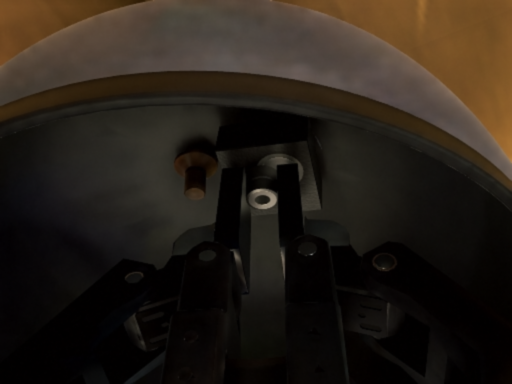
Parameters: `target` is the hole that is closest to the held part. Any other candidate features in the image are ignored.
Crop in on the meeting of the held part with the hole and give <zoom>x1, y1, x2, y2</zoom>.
<zoom>190, 110, 310, 230</zoom>
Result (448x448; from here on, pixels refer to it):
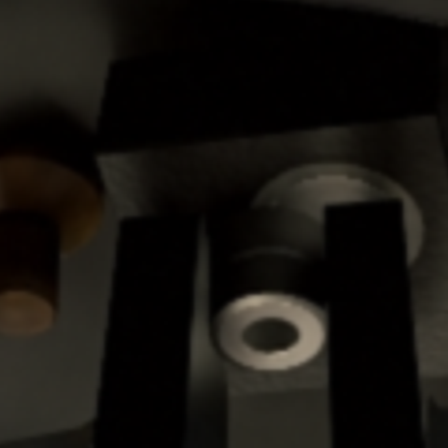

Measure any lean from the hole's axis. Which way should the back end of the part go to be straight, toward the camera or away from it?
Toward the camera, by 4°.

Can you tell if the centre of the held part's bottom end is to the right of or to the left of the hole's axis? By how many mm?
Left, 5 mm

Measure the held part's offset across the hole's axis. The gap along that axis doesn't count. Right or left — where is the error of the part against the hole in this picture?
Left

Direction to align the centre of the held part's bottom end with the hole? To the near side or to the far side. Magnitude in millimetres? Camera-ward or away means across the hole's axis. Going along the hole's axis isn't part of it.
Near side, 1 mm

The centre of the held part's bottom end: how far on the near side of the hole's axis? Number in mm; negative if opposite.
-1

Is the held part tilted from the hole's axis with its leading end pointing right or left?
Left

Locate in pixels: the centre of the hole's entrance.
x=334, y=229

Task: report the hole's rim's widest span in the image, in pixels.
142 px

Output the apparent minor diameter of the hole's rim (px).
104 px

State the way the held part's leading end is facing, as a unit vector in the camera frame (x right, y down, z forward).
[0.00, -0.76, 0.65]

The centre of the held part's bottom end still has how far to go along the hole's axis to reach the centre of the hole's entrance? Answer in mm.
2 mm

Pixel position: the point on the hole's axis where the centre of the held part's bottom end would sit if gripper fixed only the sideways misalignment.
x=333, y=248

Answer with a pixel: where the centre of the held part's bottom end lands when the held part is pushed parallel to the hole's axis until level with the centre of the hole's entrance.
x=272, y=228
